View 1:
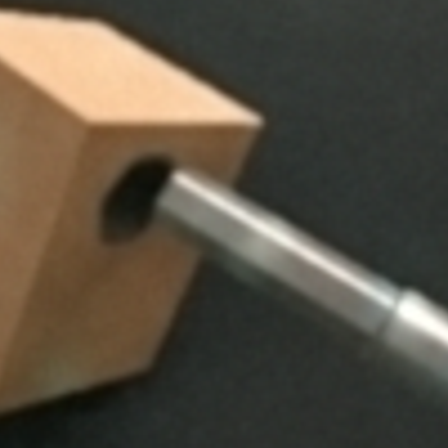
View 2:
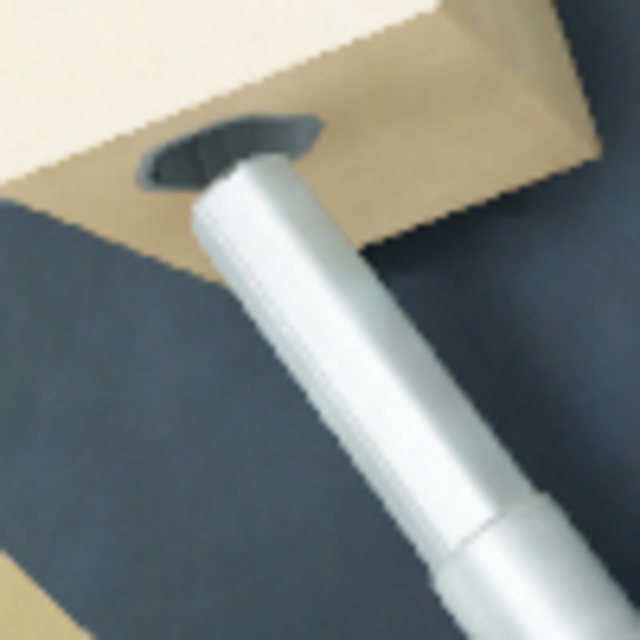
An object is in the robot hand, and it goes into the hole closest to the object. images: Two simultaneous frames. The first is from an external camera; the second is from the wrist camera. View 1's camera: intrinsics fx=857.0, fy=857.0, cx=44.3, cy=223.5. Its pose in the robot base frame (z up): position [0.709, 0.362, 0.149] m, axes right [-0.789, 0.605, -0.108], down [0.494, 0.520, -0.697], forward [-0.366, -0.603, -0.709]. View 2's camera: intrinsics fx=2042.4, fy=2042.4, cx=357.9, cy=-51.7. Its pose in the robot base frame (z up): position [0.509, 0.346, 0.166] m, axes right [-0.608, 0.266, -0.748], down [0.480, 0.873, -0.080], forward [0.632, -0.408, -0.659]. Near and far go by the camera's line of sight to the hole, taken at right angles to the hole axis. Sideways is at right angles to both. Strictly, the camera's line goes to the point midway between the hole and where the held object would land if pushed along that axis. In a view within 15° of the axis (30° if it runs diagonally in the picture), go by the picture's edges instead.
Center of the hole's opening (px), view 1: [137, 199]
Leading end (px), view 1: [166, 193]
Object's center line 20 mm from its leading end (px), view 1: [276, 259]
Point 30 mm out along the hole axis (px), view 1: [276, 304]
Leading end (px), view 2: [233, 186]
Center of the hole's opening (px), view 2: [229, 153]
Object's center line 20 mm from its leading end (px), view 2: [363, 364]
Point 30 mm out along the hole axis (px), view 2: [313, 474]
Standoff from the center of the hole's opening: 4 mm
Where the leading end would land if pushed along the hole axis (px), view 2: [222, 141]
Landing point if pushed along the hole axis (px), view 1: [148, 180]
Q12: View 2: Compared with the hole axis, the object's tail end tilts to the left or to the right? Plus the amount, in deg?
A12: 20 degrees right
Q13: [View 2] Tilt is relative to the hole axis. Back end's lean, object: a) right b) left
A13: a
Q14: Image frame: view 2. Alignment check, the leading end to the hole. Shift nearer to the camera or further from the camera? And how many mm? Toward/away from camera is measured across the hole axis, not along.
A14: 4 mm further
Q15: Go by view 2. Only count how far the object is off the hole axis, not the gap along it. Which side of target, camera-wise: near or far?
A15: Near.
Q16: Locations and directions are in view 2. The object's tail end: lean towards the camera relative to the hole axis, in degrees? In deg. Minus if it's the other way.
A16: 3
